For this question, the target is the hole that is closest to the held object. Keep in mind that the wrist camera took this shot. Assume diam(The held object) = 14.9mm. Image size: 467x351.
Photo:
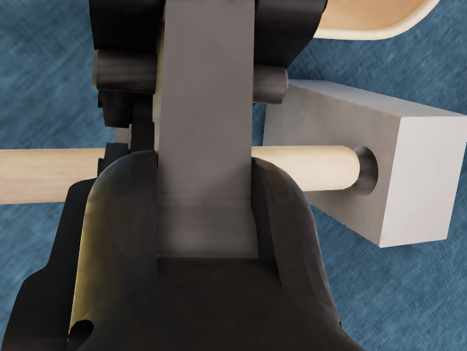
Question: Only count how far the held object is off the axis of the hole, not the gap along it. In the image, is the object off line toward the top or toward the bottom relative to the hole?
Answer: Toward the top
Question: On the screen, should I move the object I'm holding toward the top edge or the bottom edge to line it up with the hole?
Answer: bottom
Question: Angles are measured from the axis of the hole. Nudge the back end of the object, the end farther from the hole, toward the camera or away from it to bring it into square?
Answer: Toward the camera
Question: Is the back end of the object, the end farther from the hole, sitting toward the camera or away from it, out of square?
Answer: Away from it
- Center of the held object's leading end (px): (352, 167)
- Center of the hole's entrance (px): (361, 171)
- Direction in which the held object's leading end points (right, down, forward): [0.92, -0.03, 0.39]
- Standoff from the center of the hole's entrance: 3.4 mm
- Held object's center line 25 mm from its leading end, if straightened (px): (290, 170)
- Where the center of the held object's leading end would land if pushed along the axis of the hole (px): (360, 166)
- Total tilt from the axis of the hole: 2 deg
